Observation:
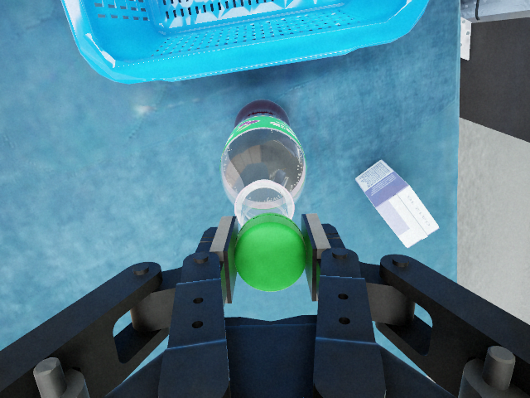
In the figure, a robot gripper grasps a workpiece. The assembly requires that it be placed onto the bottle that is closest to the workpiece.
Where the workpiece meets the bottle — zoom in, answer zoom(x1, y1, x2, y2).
zoom(200, 170, 340, 310)
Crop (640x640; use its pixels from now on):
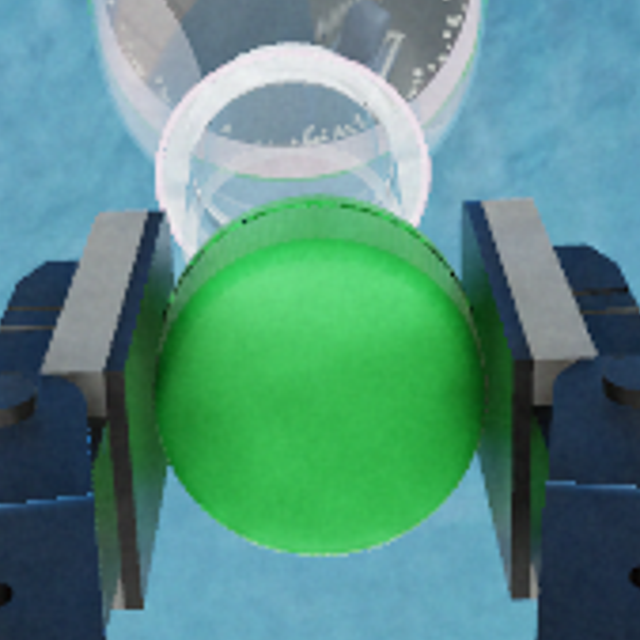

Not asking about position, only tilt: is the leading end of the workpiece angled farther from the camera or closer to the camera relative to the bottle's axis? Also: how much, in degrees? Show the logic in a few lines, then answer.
Leading end at [318, 345]
10 mm back along its center line: [319, 380]
If it were straight, that would be at [320, 403]
The difference has a component of 21.2 px closer to the camera
At about 9.15 px/mm, that's 21.2 / 9.15 = 2.3 mm
Its back end leans asin(2.3 / 10) = 13° that way, so its leading end points farther from the camera
=> 13 degrees farther
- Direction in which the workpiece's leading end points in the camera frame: [0.00, -0.19, 0.98]
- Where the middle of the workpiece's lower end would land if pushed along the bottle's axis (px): [313, 242]
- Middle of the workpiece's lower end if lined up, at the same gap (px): [297, 347]
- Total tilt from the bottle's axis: 13 degrees
